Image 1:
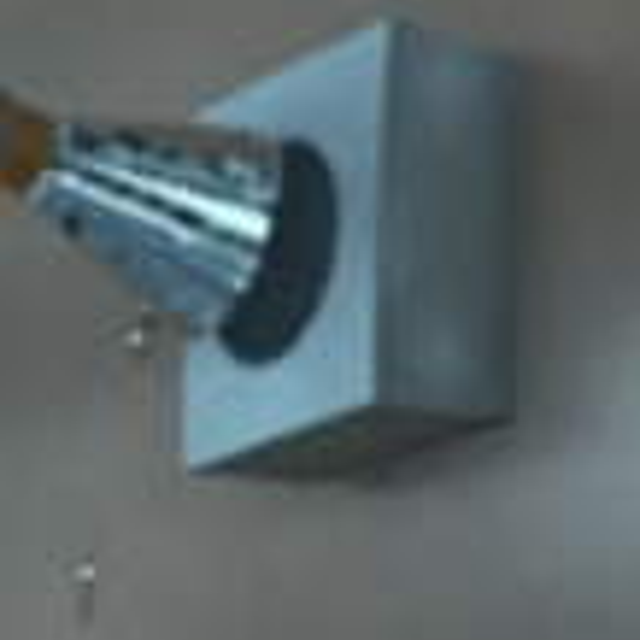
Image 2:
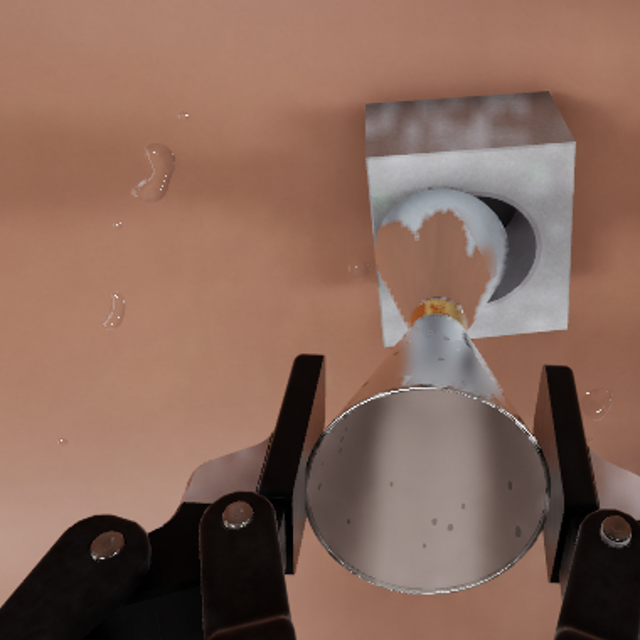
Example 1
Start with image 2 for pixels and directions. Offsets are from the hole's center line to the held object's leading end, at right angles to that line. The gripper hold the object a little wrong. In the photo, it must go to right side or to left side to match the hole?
Right side

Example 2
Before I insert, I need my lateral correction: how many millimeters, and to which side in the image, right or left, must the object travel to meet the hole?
9.6 mm, right

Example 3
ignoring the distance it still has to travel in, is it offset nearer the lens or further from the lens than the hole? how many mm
nearer the lens, 7.0 mm

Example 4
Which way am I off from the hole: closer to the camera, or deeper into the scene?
Closer to the camera.

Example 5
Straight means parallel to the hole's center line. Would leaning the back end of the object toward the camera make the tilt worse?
Yes

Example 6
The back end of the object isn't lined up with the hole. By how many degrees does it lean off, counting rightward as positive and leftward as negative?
-4°

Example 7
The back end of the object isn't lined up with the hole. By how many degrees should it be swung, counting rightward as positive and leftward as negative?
+4°
